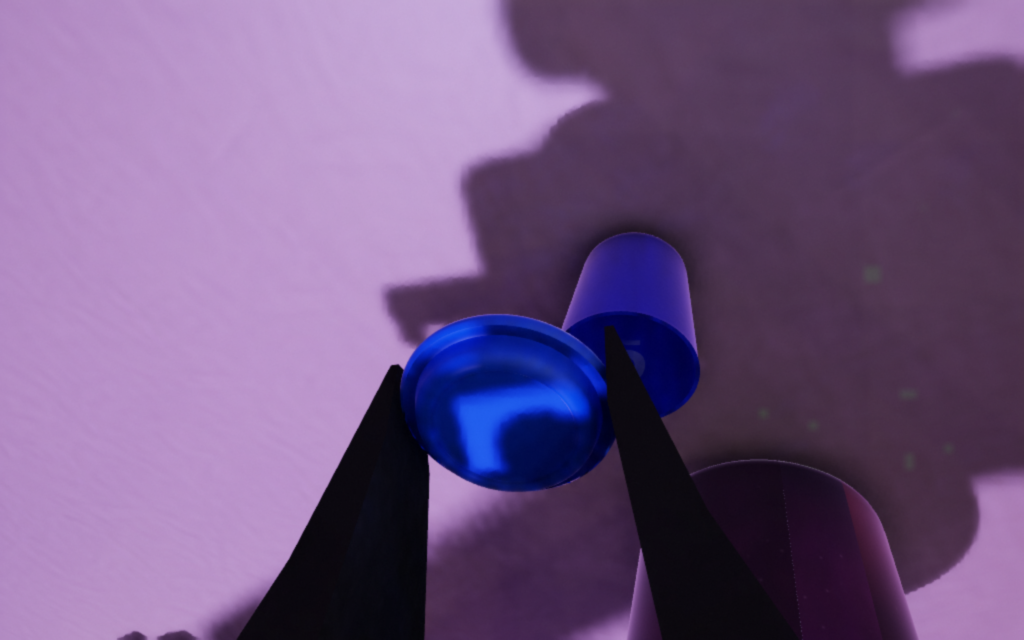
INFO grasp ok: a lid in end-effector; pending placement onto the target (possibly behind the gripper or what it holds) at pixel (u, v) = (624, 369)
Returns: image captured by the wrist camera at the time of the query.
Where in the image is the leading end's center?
[509, 402]

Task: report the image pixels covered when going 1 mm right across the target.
4.8

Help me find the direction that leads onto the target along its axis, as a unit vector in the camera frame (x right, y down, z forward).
[0.18, -0.61, 0.77]

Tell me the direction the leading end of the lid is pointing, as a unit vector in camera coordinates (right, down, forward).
[0.15, -0.55, 0.82]

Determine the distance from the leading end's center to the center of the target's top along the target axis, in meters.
0.0286 m

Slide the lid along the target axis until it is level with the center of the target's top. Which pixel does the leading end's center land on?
[535, 304]

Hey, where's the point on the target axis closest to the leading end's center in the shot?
[613, 473]

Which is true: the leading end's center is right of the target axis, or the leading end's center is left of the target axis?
left

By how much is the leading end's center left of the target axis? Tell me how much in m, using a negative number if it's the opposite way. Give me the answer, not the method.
+0.0202

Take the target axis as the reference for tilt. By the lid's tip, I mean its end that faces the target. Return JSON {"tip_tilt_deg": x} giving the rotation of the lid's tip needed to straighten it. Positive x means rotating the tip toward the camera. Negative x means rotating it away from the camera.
{"tip_tilt_deg": 5}

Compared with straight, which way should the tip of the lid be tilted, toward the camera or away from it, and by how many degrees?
Toward the camera, 5°

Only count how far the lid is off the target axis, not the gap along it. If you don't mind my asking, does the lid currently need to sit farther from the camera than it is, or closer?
farther

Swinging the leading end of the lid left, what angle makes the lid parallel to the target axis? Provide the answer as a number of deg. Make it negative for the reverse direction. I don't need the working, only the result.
-1

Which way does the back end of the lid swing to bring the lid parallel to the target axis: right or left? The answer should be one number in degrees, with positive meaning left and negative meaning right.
+1

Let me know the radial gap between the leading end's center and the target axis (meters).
0.0240 m
